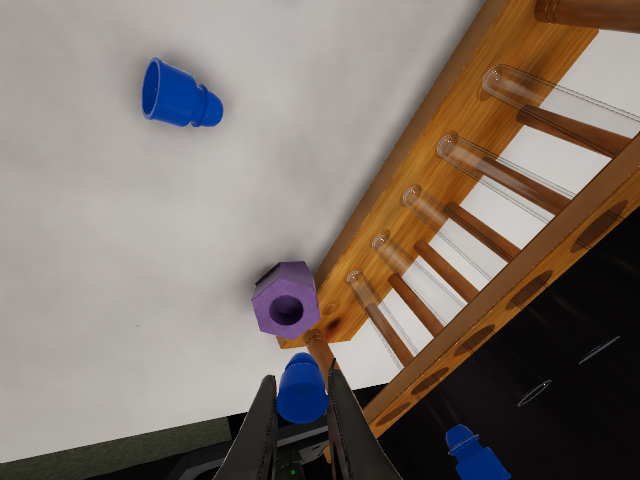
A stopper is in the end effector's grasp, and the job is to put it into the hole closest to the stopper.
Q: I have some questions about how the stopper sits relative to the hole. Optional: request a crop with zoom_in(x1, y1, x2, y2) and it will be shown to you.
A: zoom_in(220, 250, 390, 420)
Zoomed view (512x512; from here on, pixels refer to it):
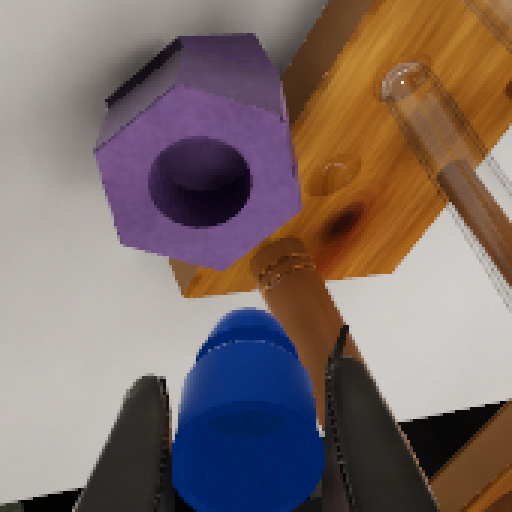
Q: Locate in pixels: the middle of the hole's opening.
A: [199, 182]
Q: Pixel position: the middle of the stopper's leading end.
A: [247, 332]
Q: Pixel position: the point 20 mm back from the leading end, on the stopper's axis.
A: [247, 463]
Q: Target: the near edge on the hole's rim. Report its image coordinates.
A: [202, 136]
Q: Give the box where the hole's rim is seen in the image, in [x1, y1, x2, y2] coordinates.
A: [147, 136, 251, 227]
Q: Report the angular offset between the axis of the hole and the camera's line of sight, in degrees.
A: 31°
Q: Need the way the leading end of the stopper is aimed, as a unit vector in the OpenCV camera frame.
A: [-0.06, -0.29, 0.96]
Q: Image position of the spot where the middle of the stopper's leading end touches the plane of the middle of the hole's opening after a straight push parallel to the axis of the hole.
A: [248, 168]
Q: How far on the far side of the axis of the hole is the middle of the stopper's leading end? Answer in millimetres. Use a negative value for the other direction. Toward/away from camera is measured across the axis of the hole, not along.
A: -3.1
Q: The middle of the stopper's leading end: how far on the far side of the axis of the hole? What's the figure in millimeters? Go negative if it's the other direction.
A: -3.1
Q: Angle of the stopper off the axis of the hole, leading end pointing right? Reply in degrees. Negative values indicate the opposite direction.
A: 0
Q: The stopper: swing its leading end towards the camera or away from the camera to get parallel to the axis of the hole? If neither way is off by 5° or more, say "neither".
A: neither
